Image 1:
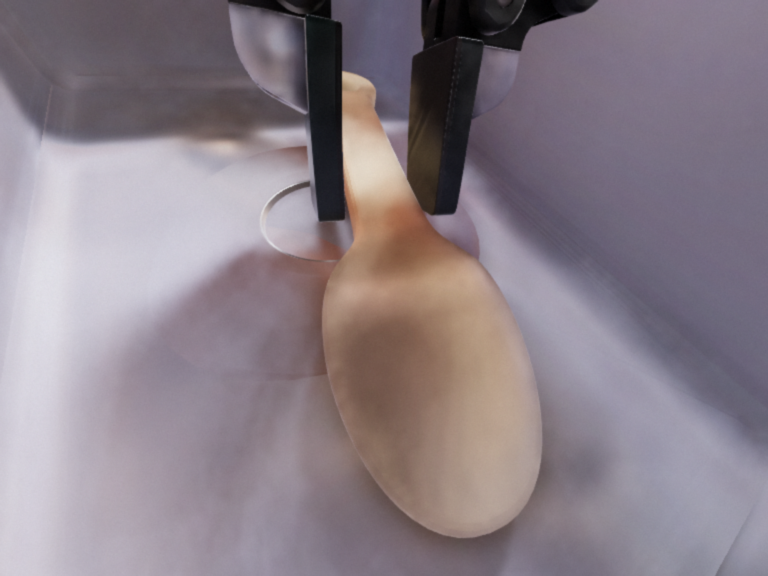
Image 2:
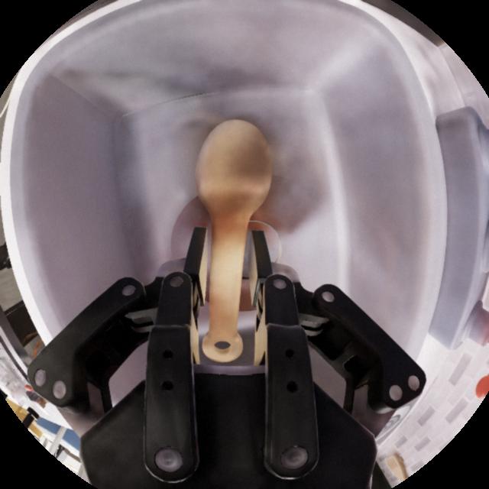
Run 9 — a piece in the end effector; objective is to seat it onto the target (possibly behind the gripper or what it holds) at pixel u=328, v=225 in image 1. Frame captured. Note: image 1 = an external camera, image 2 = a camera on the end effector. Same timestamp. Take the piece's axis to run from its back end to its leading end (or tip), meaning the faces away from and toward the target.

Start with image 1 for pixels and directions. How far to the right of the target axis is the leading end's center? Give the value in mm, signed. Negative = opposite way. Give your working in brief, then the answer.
Leading end at (381, 203), target at (328, 225)
Gap along the axis ≈ 2.3 mm
Pushed straight on, it lands at (380, 208)
Its miss has a component of 49.7 px to the right
Scale that way ≈ 3.24 px/mm
Offset = 49.7 / 3.24 = 15.3 mm
Answer: 15.3
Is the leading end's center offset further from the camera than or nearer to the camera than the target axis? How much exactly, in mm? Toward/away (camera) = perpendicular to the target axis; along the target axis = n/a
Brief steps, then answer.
Image 1: leading end at (381, 203), target at (328, 225)
Image 2: leading end at (223, 252), target at (253, 242)
Let g be the gap along the axis, d the offset away from image 1's camera, and s the offset to the right in image 1
s ≈ 15.3 mm
In image 1 it looks 7.5 mm out along the axis: 0.74 g + 0.67 d - 0.08 s = 7.5
In image 2 it looks -17.4 mm across the axis (right is positive): -0.82 d - 0.57 s = -17.4
Solving: g = 2.2 mm, d = 10.6 mm
Answer: further, 10.6 mm
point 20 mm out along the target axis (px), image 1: (327, 161)
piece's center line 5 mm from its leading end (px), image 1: (383, 189)
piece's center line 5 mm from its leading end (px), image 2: (223, 254)
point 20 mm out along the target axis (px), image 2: (258, 249)
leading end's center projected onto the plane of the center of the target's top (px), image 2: (223, 251)
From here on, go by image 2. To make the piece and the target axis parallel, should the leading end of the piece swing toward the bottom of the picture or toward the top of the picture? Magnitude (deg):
0 deg
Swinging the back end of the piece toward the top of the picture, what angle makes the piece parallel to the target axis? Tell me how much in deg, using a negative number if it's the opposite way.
0
